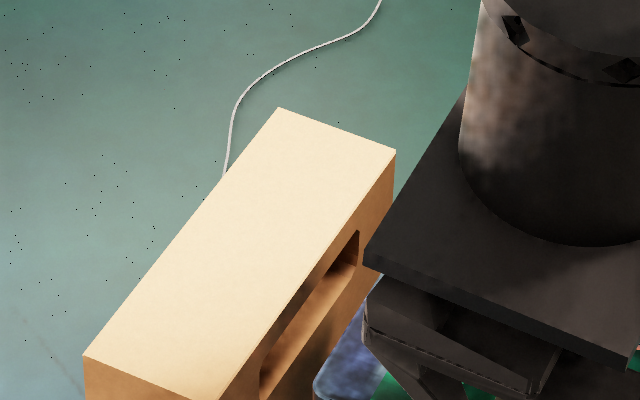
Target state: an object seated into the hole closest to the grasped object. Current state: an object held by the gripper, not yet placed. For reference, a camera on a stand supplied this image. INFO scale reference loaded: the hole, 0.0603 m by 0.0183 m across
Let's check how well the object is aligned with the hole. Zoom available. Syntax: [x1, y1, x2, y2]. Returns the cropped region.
[190, 110, 480, 400]
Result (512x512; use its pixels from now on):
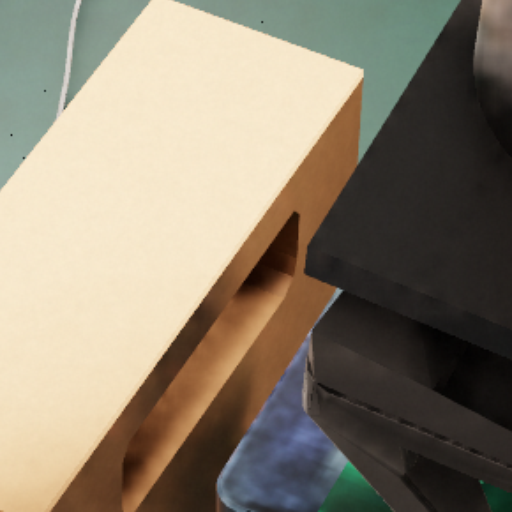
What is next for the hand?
Twist the object 3° clockwise, as seen from its tail end. Shift the object 3.3 mm toward the camera. Then guide it straight in.
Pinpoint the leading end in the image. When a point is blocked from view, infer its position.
[283, 392]
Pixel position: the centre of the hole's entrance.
[212, 362]
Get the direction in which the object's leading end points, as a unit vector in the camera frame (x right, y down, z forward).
[-0.90, -0.33, 0.30]
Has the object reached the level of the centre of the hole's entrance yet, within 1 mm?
no
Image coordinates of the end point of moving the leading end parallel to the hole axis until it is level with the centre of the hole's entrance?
[218, 366]
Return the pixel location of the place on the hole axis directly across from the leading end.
[278, 388]
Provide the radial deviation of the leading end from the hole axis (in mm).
3.3 mm
